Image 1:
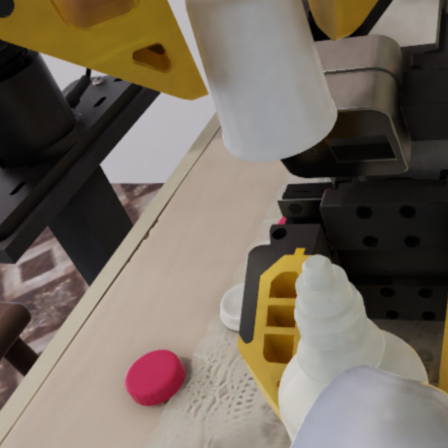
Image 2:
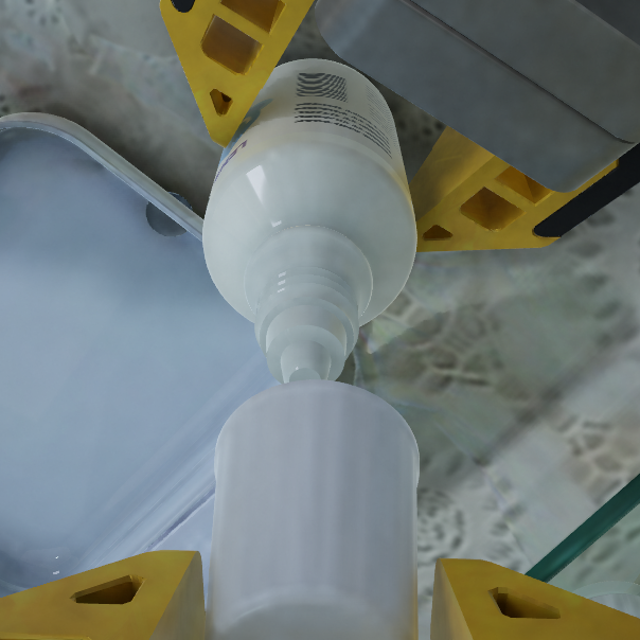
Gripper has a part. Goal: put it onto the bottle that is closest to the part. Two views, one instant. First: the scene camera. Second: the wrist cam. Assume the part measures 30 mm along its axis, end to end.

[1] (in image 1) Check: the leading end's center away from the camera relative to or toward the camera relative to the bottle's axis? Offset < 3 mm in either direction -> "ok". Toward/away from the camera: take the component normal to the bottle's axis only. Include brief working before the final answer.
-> Image 1: leading end at [280, 127], bottle at [315, 261]
Image 2: leading end at [316, 460], bottle at [305, 381]
Let g be the gap along the axis, d the offset away from image 1's camera, and s the offset to the right in image 1
s ≈ 1.3 mm
In image 1 it looks 29.2 mm out along the axis: 0.76 g + 0.64 d = 29.2
In image 2 it looks 9.6 mm out along the axis: 0.56 g - 0.83 d + 0.06 s = 9.6
Solving: g = 30.7 mm, d = 9.2 mm
=> Away
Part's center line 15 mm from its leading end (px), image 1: [260, 60]
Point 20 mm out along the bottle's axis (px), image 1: [294, 193]
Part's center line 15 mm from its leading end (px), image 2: [313, 551]
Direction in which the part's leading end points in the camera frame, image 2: [0.03, -0.49, 0.87]
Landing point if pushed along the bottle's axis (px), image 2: [320, 332]
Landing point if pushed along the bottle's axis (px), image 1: [313, 237]
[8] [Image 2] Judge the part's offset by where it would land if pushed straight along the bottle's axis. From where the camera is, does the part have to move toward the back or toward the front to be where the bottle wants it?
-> back
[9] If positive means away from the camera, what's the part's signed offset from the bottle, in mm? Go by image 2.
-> -8.9 mm
